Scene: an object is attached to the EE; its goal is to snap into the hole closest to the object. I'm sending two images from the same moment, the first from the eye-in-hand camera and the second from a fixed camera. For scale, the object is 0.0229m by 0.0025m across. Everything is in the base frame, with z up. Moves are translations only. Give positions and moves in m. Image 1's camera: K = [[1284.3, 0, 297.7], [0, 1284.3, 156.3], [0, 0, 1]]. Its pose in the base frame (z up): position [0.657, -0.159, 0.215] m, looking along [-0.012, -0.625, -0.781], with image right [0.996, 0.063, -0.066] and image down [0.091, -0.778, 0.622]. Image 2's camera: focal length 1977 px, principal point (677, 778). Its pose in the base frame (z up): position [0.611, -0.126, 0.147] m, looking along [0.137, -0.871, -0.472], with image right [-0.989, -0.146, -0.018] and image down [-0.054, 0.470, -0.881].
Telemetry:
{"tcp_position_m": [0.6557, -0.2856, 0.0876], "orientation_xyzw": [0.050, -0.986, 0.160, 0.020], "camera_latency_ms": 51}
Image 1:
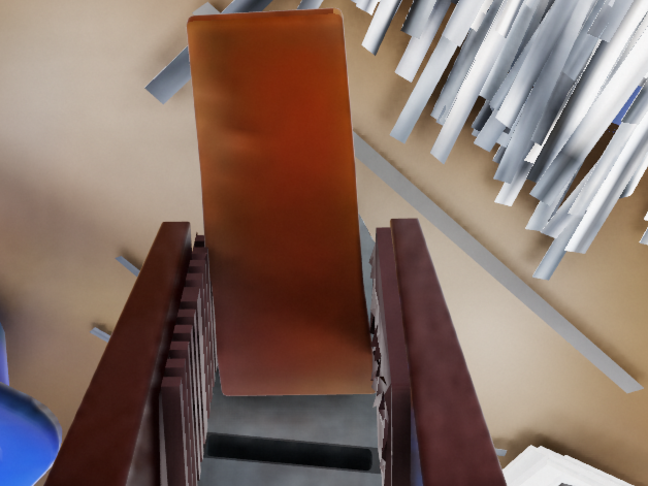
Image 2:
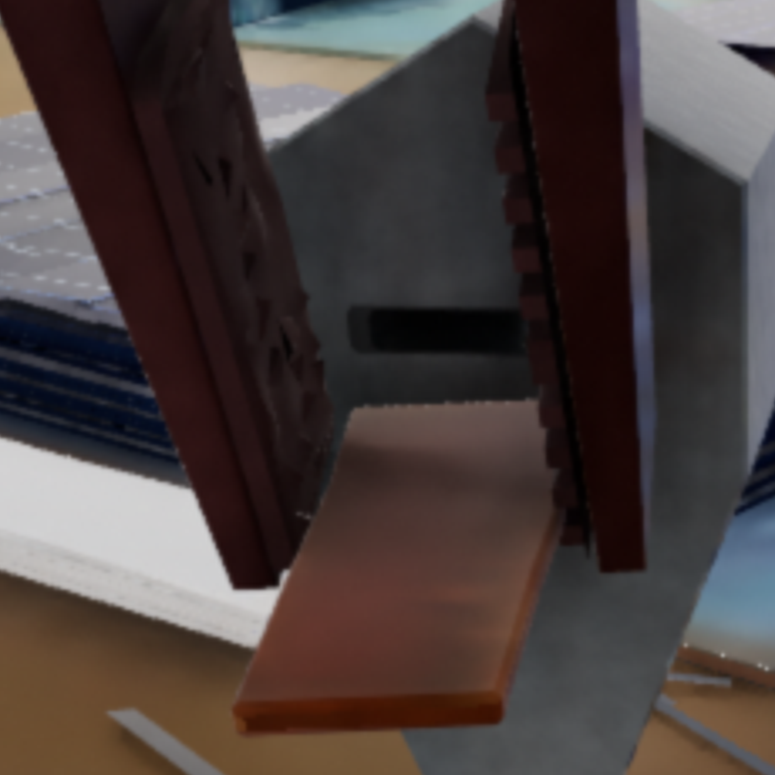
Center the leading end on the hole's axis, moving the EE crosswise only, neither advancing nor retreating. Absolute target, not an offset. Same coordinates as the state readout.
[0.6550, -0.2856, 0.0936]
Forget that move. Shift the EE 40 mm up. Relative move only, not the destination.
[0.0000, 0.0000, 0.0400]
